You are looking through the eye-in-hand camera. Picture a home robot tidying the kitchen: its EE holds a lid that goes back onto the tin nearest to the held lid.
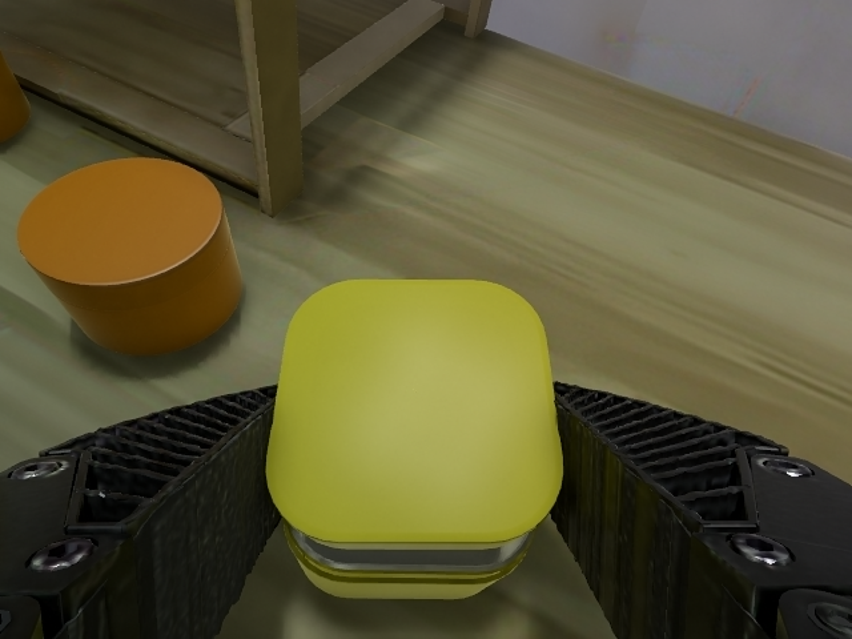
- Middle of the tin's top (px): [415, 443]
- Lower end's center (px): [416, 411]
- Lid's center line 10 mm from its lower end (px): [415, 394]
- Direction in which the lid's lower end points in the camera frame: [-0.01, 0.50, 0.86]
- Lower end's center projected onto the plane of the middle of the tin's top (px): [412, 425]
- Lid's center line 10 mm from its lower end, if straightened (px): [421, 389]
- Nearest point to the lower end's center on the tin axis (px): [418, 429]
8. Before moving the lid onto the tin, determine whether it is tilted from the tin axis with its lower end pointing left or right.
Right
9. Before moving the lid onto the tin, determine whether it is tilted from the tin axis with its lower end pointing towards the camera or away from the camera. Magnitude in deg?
Away, 7°
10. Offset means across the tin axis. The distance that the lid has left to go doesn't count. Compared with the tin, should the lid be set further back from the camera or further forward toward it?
Further forward
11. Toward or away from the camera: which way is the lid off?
Away from the camera
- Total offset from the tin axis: 4.2 mm
